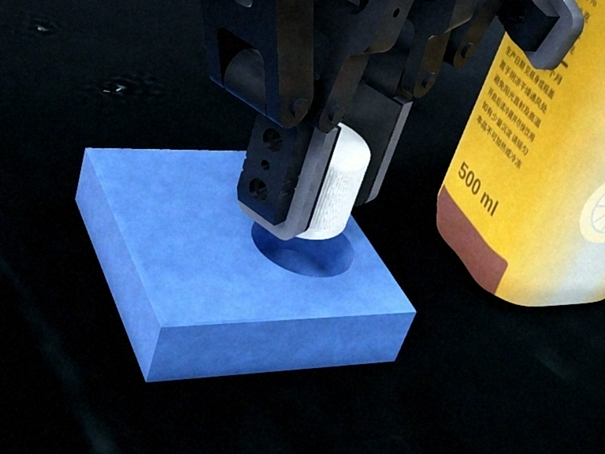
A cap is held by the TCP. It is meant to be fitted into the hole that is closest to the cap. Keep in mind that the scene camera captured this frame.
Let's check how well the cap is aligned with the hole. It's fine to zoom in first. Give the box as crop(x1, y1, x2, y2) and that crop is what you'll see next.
crop(190, 100, 410, 320)
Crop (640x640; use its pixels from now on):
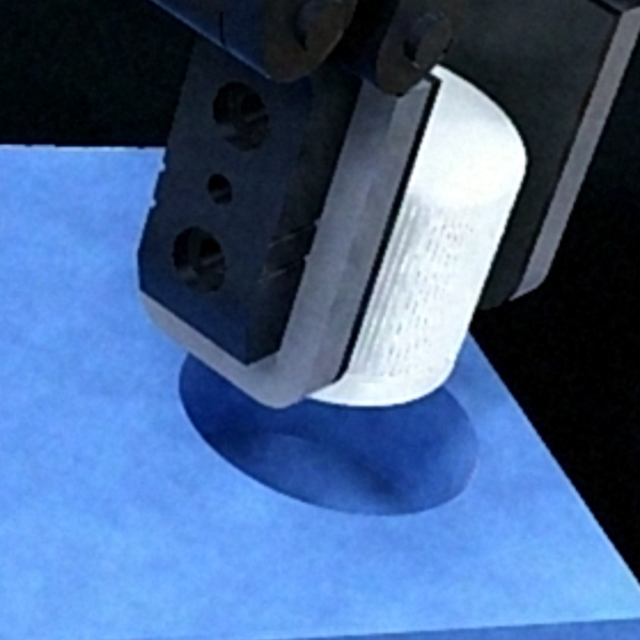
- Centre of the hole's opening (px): (330, 415)
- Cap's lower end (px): (319, 319)
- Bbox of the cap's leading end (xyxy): [182, 236, 454, 406]
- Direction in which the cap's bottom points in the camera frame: [-0.27, 0.79, 0.55]
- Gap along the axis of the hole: 8.1 mm
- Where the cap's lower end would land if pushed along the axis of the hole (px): (297, 381)
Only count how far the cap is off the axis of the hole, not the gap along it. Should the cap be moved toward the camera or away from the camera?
toward the camera
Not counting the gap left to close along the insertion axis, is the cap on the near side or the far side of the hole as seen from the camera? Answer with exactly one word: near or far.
far
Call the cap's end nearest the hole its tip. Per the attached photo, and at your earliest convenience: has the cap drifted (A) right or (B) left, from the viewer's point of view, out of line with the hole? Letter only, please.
B
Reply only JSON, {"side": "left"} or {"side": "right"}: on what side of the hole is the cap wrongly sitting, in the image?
{"side": "left"}
